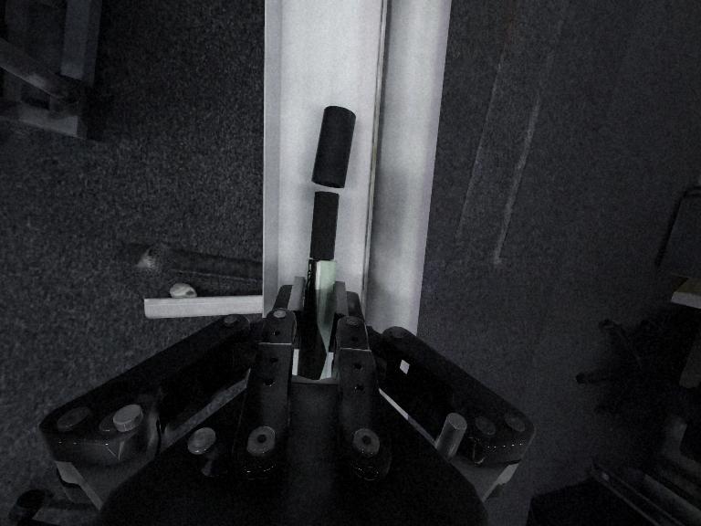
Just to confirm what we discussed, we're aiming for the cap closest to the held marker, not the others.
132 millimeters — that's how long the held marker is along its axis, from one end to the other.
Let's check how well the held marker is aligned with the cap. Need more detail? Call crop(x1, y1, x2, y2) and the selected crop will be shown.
crop(270, 140, 420, 290)
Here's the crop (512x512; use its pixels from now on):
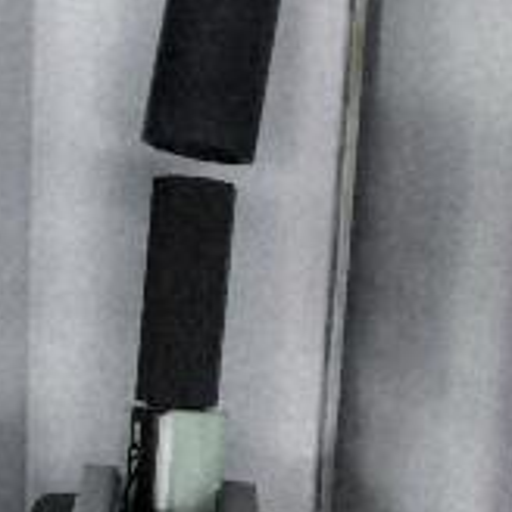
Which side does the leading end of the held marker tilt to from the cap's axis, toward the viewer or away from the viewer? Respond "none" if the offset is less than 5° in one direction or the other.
none
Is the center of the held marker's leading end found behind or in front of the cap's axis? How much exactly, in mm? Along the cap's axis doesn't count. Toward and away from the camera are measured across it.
Can't tell exactly from this view: probably between 11.0 mm in front and 5.0 mm behind. A closer look or another angle would help.
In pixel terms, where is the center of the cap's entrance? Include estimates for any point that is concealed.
(197, 152)
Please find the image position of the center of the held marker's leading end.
(195, 183)
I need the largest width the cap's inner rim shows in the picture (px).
93 px
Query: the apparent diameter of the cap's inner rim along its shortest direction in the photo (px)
13 px
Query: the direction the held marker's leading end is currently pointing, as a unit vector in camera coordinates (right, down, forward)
[0.09, -0.99, -0.08]
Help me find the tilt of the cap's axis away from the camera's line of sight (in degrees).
82°
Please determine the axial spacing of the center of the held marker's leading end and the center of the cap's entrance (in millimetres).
5.3 mm
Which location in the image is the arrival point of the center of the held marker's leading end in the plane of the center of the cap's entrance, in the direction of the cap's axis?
(201, 150)
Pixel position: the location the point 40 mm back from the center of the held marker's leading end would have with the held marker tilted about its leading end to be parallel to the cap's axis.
(153, 423)
